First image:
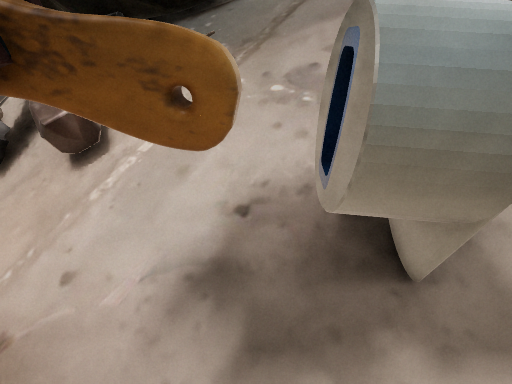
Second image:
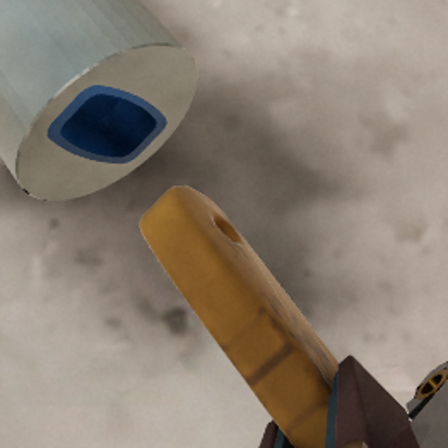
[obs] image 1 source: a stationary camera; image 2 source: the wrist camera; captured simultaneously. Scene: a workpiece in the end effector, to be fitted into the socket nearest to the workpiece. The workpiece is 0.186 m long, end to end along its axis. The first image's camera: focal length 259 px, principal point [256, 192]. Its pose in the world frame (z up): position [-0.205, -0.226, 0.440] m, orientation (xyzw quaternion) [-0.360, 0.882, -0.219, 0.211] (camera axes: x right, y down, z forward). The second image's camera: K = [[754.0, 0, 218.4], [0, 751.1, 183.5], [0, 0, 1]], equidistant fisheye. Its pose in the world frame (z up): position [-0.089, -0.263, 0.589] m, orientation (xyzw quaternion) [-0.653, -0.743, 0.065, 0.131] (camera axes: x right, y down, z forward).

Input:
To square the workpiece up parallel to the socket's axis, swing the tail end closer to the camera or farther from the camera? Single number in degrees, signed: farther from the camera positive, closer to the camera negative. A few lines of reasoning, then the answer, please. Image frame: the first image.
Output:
If it were straight, the workpiece would be seen about 98° from end-on
It's seen about 95° from end-on
Its tail end leans 98 - 95 = 3° closer to the camera, so its leading end points farther from the camera
Final answer: 3

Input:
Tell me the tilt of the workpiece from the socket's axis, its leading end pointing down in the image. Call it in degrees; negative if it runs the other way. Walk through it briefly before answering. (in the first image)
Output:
Leading end at [237, 107]
50 mm back along its center line: [84, 67]
If it were straight, that would be at [91, 96]
The difference has a component of 28.7 px up in the image
At about 3.3 px/mm, that's 28.7 / 3.3 = 8.7 mm
Its tail end leans asin(8.7 / 50) = 10° that way, so its leading end points down in the image
Final answer: 10

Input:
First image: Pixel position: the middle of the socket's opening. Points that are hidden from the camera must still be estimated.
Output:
[334, 115]

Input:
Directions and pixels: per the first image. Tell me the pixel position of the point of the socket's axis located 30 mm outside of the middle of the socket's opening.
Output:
[243, 108]

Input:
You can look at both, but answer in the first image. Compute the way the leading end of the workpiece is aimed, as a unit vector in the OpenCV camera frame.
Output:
[0.97, 0.23, 0.06]

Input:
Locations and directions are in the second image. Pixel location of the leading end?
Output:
[173, 206]

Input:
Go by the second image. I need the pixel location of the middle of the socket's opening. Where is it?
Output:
[111, 127]

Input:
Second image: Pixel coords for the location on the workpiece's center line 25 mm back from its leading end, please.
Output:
[220, 271]

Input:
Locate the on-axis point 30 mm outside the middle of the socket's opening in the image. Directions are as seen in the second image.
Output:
[169, 201]

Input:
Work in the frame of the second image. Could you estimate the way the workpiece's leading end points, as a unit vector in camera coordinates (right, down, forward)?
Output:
[-0.52, -0.67, 0.53]

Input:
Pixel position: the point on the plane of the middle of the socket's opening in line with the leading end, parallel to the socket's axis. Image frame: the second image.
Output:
[111, 127]

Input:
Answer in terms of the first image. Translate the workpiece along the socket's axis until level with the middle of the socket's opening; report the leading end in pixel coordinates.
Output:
[334, 114]

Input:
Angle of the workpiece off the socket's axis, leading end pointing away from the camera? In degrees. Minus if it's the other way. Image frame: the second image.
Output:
10

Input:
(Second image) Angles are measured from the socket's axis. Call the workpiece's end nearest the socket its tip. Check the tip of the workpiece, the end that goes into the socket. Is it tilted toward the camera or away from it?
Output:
Away from it
